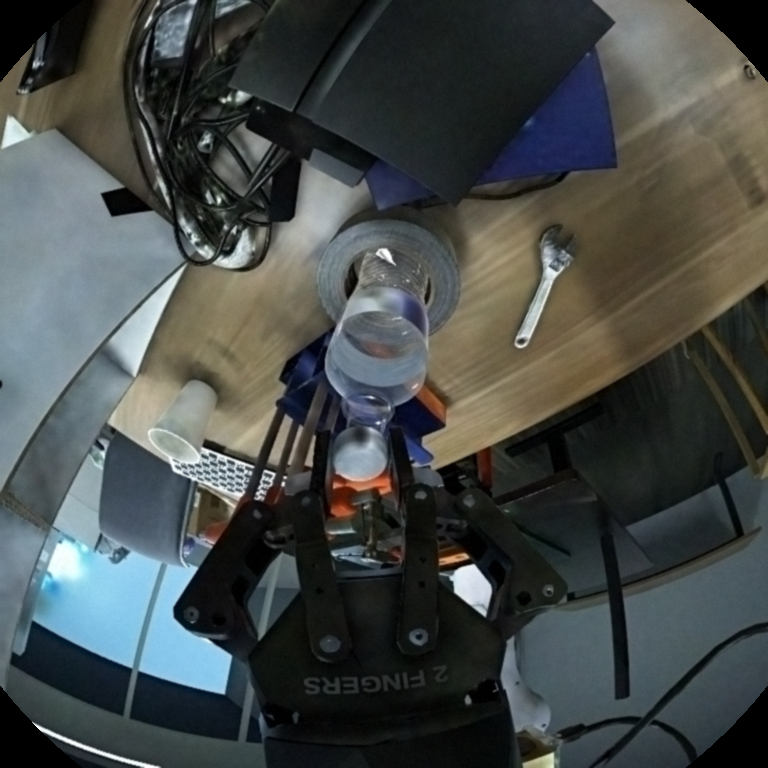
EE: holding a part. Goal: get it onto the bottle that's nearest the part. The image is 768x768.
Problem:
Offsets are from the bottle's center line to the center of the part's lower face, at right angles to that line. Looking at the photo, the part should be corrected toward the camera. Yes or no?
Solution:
No
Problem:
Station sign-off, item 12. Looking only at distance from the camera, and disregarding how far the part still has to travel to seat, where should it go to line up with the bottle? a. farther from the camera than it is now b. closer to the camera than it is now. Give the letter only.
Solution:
a
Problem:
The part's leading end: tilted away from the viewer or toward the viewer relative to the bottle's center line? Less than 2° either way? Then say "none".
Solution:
away
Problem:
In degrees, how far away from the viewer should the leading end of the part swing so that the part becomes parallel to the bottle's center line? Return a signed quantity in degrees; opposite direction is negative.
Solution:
-16
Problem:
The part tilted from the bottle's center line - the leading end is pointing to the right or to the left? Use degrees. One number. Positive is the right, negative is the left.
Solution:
-8
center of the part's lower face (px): (359, 447)
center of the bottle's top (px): (365, 427)
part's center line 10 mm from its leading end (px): (360, 461)
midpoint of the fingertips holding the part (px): (359, 440)
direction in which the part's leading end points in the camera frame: [-0.09, -0.51, 0.86]
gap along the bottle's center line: 16 mm
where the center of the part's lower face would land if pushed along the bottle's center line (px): (364, 422)
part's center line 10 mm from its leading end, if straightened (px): (357, 464)
